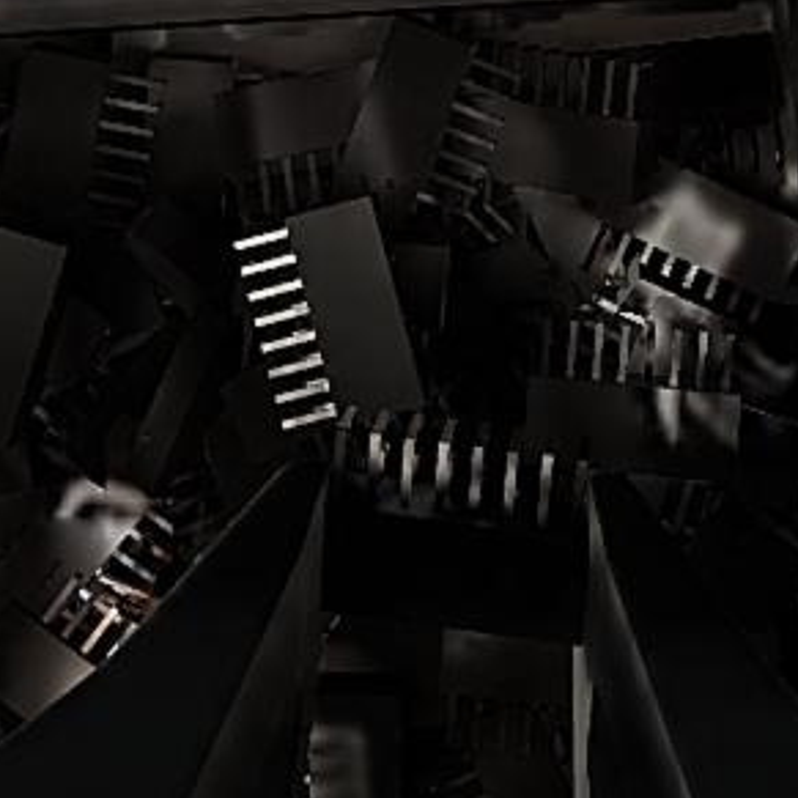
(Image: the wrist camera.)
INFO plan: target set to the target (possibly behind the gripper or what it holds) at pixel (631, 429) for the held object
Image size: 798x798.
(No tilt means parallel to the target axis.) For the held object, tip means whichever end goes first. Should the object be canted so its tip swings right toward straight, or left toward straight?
Left
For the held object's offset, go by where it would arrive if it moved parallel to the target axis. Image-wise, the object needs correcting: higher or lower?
Lower
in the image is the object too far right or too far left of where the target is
too far left
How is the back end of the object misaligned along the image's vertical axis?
Tilted down
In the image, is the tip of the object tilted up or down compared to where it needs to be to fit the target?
up
